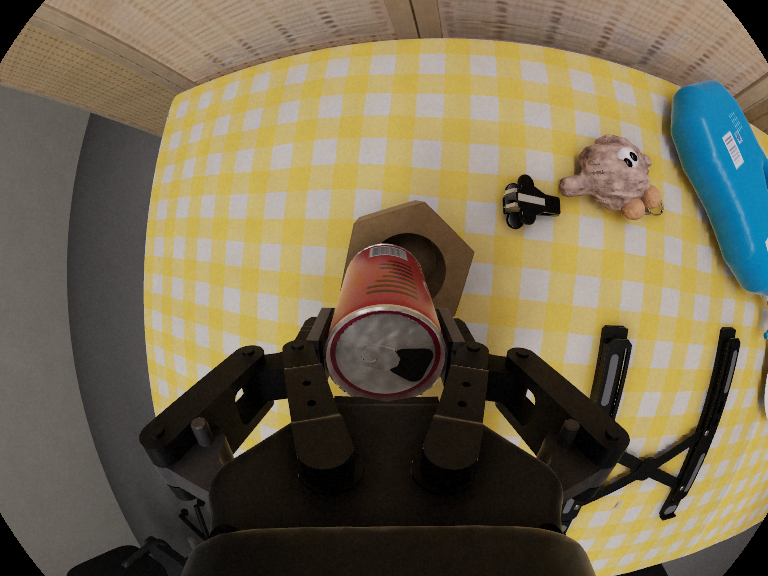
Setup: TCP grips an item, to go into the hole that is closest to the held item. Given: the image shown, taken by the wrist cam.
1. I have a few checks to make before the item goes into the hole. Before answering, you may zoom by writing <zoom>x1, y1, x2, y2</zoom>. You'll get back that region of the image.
<zoom>270, 200, 470, 400</zoom>
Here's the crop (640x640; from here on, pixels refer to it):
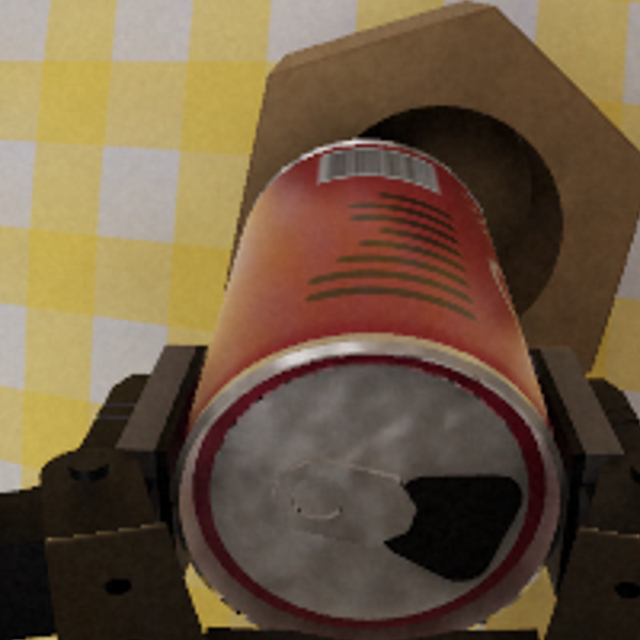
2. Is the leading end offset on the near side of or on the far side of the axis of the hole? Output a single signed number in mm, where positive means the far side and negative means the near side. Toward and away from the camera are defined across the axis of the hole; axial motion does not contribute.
0.8
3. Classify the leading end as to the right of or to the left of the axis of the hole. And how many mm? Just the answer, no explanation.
Left, 15.9 mm
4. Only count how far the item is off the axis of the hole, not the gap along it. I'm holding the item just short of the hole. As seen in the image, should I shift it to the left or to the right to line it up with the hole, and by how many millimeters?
To the right, 15.9 mm
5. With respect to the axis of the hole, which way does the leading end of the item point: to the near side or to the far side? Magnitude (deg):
Near side, 6.4°
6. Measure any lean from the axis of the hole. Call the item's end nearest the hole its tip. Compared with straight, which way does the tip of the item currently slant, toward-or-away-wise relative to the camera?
Toward the camera
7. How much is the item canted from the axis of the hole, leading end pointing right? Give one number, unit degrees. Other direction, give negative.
1.7
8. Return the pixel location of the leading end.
[365, 256]
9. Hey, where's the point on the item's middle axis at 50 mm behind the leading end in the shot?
[367, 379]
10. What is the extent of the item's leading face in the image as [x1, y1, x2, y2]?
[243, 137, 488, 364]
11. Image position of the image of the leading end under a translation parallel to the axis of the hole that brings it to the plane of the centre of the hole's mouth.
[365, 248]
